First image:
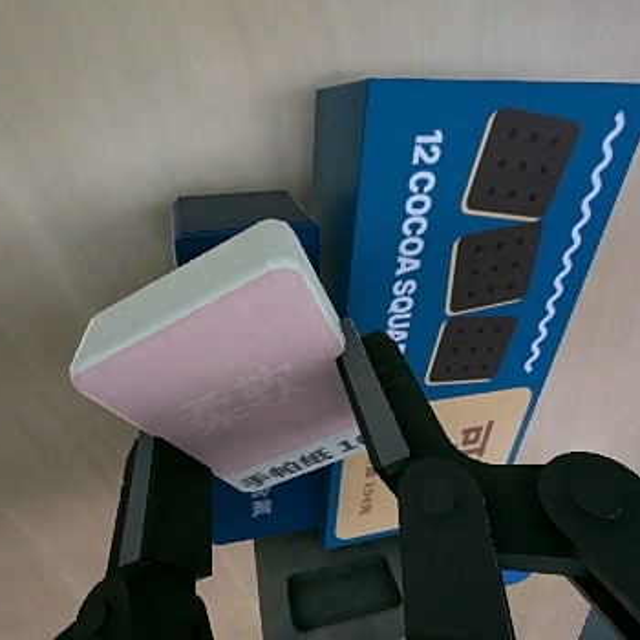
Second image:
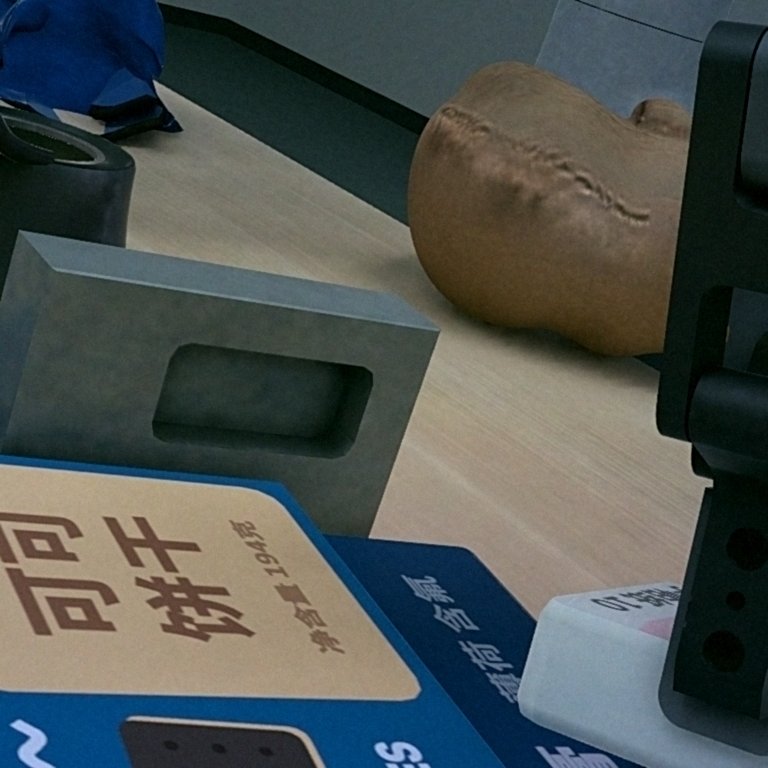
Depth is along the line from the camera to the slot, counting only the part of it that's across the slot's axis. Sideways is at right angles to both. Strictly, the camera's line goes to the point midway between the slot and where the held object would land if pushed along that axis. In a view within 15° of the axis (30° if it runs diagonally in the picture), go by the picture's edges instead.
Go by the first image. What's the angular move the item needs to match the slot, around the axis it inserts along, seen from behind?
5 degrees counterclockwise
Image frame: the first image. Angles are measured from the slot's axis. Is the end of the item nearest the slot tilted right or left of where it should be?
right
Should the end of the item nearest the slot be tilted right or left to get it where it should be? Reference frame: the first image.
left
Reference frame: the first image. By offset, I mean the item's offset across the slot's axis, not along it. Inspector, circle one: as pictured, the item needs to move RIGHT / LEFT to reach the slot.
Right
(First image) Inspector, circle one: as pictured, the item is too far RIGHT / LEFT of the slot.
Left
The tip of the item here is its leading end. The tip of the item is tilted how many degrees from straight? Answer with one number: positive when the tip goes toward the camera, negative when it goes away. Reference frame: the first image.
-15°
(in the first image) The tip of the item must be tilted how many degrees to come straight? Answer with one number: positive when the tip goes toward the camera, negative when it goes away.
+15°
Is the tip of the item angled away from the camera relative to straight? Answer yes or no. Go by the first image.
yes
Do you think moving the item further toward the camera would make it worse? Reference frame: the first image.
Yes
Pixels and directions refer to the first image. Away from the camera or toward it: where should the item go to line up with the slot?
Away from it
